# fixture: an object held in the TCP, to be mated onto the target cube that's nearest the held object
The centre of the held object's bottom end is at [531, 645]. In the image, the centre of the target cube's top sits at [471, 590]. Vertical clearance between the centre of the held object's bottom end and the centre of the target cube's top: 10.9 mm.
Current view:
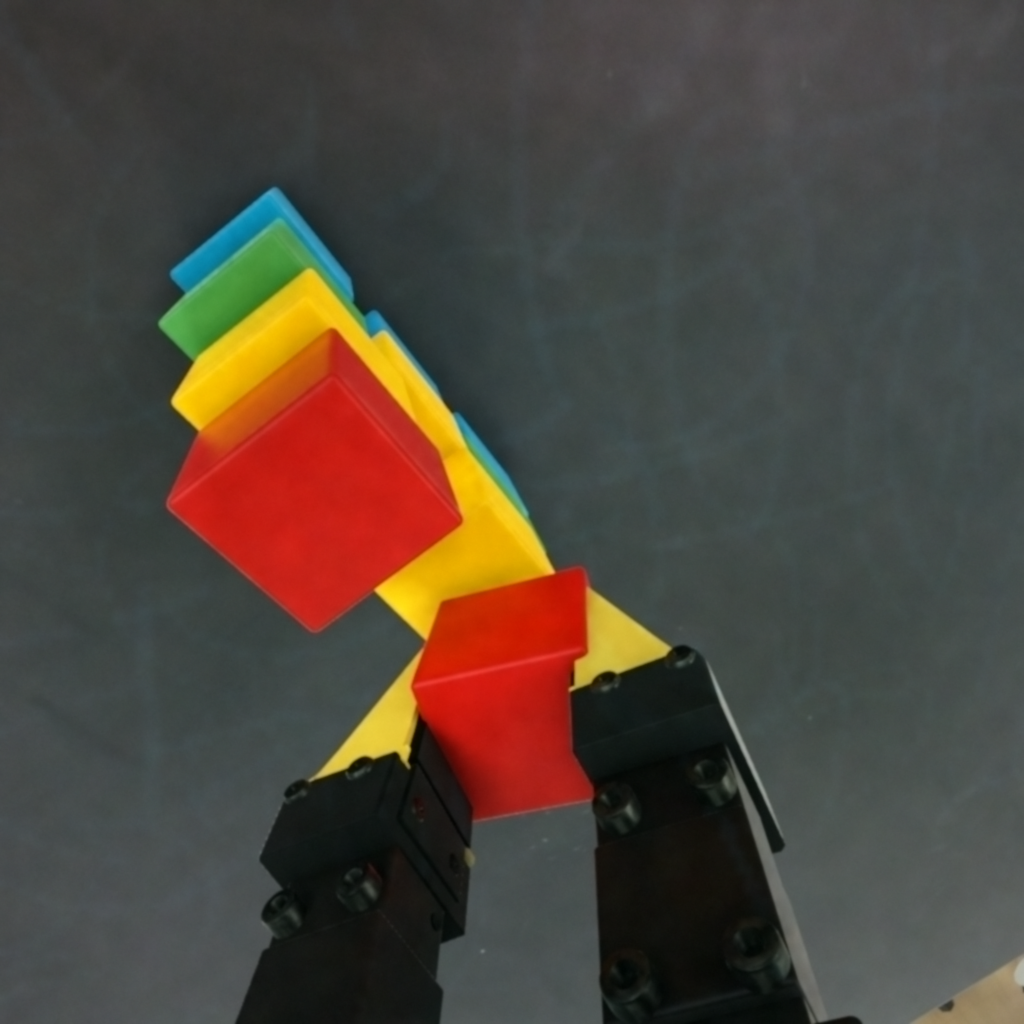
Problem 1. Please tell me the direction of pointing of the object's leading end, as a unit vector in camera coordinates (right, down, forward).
[0.08, -0.36, 0.93]

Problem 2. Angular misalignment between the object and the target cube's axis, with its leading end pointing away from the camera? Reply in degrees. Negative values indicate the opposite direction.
+10.6

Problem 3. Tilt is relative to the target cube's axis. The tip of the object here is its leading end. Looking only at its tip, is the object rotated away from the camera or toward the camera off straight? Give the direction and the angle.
Away from the camera, 10.6°

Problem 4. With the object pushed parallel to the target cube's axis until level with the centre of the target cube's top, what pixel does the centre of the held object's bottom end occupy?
[519, 615]

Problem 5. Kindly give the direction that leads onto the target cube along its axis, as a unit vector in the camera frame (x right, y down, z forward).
[-0.22, -0.44, 0.87]

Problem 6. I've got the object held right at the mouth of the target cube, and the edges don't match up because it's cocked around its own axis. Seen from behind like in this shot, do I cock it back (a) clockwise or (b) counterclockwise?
b

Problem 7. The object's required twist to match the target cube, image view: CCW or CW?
CCW

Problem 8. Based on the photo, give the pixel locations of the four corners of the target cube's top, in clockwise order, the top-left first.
[367, 586], [488, 498], [567, 593], [456, 672]

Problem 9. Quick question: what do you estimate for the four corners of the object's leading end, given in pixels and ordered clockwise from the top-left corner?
[438, 599], [583, 563], [621, 690], [484, 719]

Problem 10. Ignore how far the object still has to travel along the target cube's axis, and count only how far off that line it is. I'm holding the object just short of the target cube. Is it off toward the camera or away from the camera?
It's off away from the camera.

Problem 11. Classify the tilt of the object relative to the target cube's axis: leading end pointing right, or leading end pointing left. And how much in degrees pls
Right, 14.9°

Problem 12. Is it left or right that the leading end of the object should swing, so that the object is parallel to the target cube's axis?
Left

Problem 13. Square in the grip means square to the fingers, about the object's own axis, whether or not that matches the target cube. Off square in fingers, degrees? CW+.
+8.3°

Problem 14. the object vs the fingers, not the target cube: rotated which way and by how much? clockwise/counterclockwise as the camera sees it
clockwise, 8.3°

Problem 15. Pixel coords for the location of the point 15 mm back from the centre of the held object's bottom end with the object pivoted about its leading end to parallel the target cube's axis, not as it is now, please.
[551, 694]

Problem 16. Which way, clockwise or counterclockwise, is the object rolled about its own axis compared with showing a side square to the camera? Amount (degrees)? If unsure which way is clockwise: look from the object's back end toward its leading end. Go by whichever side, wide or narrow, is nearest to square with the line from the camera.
Counterclockwise, 21.7°

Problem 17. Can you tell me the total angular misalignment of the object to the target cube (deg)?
18.2°
